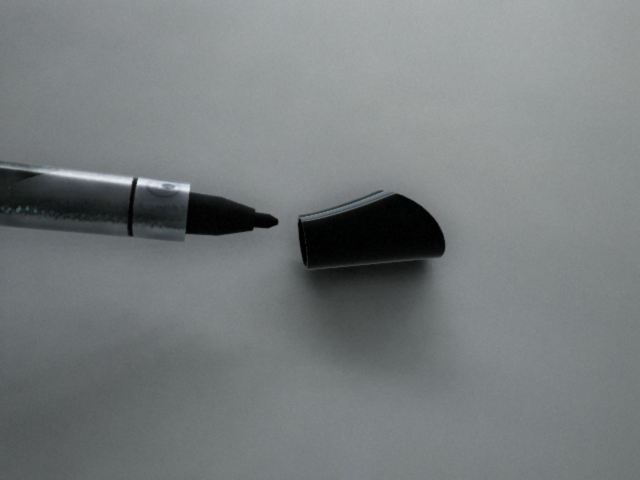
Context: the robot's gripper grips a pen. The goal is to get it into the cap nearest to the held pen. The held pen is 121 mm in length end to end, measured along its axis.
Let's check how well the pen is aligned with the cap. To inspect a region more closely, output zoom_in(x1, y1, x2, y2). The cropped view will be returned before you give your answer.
zoom_in(150, 120, 330, 300)
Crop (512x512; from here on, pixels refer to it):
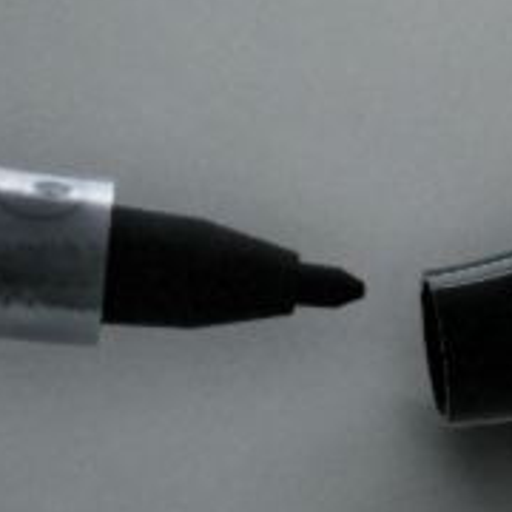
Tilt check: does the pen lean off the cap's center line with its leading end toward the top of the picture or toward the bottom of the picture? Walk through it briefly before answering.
Leading end at [365, 290]
30 mm back along its center line: [34, 256]
If it were straight, that would be at [41, 331]
The difference has a component of 73.4 px toward the top of the picture
At about 11.08 px/mm, that's 73.4 / 11.08 = 6.6 mm
Its rear end leans asin(6.6 / 30) = 13° that way, so its leading end points toward the bottom of the picture
Answer: down
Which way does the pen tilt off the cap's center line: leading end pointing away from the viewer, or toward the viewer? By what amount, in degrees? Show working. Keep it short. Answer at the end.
If it were straight, the pen would be seen about 86° from end-on
It's seen about 80° from end-on
Its rear end leans 86 - 80 = 6° toward the viewer, so its leading end points away from the viewer
Answer: away, 6°
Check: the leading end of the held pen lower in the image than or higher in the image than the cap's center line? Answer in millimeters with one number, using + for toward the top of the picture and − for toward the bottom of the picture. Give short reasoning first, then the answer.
Leading end at [365, 290], cap at [434, 348]
Gap along the axis ≈ 6.2 mm
Pushed straight in, it lands at [430, 282]
Its miss has a component of 66.1 px toward the top of the picture
Scale that way ≈ 10.26 px/mm
Offset = 66.1 / 10.26 = 6.4 mm
Answer: +6.4
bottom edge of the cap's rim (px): [443, 417]
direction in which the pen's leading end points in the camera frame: [0.96, 0.09, 0.27]
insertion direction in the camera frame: [0.98, -0.13, 0.15]
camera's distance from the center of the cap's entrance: 13.0 cm
